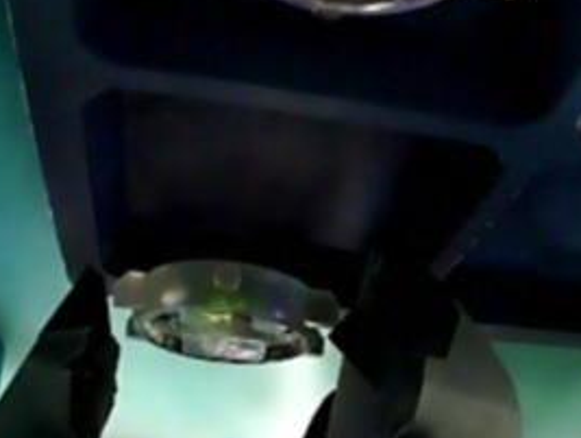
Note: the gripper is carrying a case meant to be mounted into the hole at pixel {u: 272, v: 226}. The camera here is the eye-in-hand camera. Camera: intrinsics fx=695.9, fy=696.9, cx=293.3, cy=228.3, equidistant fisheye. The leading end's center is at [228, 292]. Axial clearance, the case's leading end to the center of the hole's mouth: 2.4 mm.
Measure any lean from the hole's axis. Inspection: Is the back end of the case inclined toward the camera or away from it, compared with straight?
The back end is inclined 2° away from the camera.

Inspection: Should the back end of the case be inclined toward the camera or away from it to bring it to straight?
The back end should be inclined 2° toward the camera.

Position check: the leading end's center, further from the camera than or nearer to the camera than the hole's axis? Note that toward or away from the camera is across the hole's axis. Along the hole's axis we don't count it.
Further

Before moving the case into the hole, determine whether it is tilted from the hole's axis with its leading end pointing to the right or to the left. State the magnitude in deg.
0 deg

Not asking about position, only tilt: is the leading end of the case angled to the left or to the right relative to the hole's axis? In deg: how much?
0 deg
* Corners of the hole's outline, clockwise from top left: [81, 84], [517, 153], [388, 313], [105, 277]
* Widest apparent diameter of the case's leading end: 177 px
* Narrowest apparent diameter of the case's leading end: 66 px
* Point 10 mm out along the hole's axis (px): [268, 279]
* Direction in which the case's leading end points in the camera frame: [0.06, -0.89, 0.45]
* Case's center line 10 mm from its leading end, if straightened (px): [223, 339]
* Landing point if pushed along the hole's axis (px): [229, 282]
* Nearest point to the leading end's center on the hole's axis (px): [271, 239]
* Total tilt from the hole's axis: 2 deg
